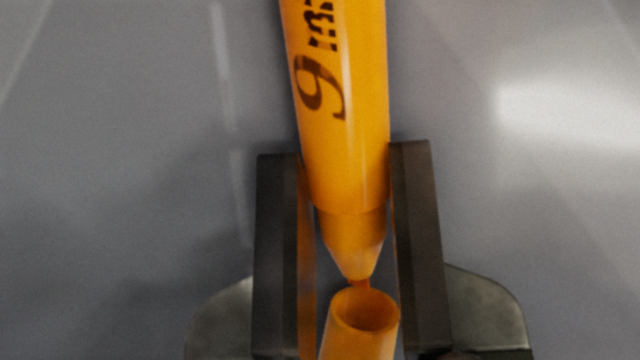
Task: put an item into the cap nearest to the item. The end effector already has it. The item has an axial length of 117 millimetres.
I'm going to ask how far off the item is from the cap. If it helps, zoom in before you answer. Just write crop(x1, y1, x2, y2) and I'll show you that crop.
crop(270, 130, 500, 360)
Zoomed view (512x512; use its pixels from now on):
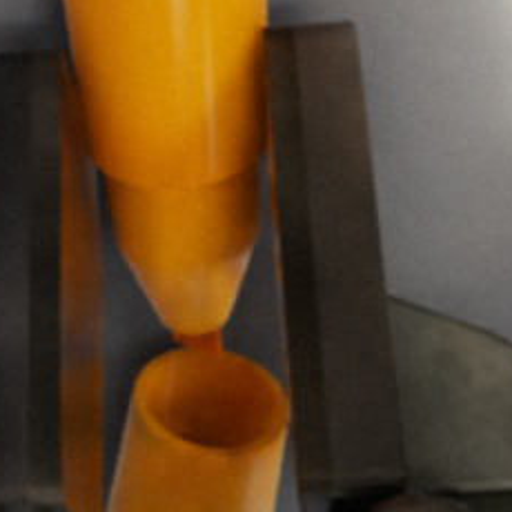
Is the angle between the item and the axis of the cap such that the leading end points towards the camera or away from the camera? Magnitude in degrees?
Away, 3°
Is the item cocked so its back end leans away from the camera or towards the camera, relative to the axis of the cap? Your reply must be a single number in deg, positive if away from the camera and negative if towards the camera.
-3
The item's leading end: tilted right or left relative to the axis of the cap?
Right
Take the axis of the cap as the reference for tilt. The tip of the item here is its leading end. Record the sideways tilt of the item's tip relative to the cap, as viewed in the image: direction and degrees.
Right, 11°
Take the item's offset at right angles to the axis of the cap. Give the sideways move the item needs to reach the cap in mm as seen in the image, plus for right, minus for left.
+1.6 mm
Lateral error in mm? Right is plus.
-1.6 mm
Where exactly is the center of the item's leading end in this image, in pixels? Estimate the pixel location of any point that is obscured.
[204, 351]
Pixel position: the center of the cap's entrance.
[211, 399]
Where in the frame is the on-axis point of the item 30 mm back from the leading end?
[180, 98]
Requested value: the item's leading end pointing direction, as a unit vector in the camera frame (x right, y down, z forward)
[0.11, 0.84, 0.54]
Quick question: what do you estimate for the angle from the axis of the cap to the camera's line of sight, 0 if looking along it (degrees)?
47°
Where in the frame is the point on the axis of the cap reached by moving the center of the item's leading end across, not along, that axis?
[219, 356]
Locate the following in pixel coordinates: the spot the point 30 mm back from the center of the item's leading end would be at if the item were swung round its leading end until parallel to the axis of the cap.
[250, 95]
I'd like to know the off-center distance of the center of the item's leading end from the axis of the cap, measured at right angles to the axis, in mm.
1.6 mm
